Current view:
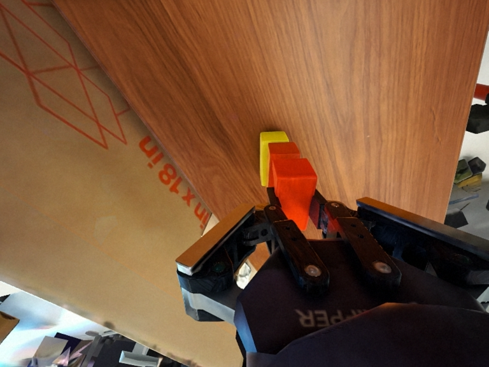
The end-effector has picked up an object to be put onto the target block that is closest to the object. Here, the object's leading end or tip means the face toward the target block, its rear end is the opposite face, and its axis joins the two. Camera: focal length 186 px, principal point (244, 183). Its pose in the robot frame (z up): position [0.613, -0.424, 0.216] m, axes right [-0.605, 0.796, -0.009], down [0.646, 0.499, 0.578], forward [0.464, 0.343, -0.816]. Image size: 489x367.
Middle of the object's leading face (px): (286, 186)
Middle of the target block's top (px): (282, 180)
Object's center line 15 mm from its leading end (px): (289, 196)
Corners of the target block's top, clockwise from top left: (269, 153), (301, 152), (293, 202), (267, 202)
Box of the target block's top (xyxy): [267, 152, 301, 202]
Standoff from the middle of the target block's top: 16 mm
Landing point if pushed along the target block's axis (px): (284, 176)
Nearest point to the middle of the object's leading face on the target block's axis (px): (285, 189)
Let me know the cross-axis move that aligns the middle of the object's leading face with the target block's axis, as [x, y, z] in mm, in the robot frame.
[3.7, 1.6, 0.0]
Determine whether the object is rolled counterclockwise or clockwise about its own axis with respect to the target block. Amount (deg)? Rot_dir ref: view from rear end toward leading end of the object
1° counterclockwise
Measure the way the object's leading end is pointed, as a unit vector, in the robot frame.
[-0.01, -0.01, -1.00]
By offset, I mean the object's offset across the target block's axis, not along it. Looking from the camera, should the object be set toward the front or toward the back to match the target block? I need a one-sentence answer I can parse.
It should be set toward the back.
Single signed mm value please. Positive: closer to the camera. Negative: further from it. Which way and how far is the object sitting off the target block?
3
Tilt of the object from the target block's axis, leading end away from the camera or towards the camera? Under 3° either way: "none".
none
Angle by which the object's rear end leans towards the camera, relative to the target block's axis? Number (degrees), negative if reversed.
-1
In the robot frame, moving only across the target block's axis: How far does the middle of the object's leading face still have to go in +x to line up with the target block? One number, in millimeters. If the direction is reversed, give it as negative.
4
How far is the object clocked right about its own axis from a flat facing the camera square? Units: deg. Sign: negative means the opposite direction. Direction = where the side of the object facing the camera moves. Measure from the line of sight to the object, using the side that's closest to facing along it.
17
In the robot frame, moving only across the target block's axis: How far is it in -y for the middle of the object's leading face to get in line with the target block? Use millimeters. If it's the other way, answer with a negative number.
-2
